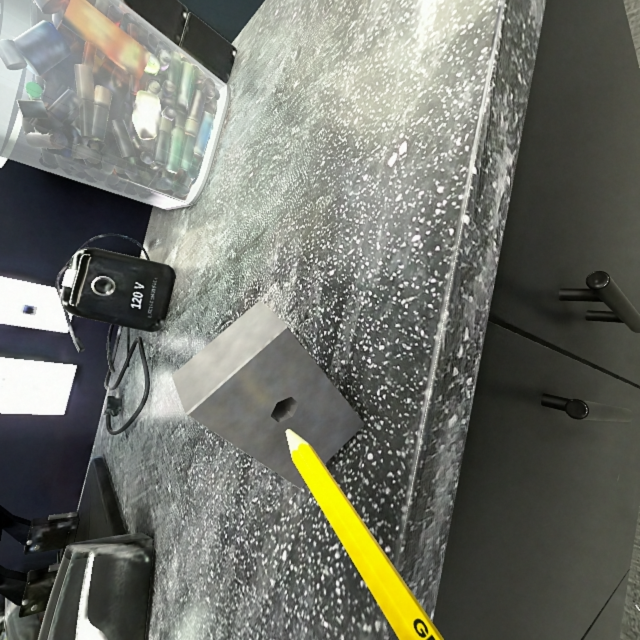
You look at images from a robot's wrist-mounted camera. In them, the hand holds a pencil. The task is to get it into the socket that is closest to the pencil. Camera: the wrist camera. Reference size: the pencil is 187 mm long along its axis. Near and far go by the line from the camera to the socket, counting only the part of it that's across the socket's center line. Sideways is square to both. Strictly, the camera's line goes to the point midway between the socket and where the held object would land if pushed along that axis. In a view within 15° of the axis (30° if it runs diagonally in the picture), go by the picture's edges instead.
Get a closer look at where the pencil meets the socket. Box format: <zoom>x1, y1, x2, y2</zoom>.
<zoom>230, 370, 360, 500</zoom>
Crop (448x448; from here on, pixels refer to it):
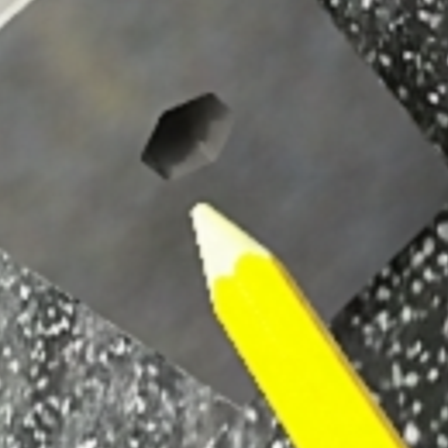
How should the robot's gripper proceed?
Move the pencil 3.3 mm right and 2.5 mm towards the camera. Then slide it straight in.
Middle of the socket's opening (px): (189,137)
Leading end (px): (198,208)
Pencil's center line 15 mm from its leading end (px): (269,318)
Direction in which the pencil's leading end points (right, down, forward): [-0.50, -0.41, 0.76]
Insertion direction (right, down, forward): [-0.52, -0.41, 0.75]
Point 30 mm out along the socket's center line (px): (348,355)
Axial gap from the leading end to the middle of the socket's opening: 6.0 mm
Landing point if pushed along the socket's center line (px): (172,170)
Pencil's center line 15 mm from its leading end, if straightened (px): (273,317)
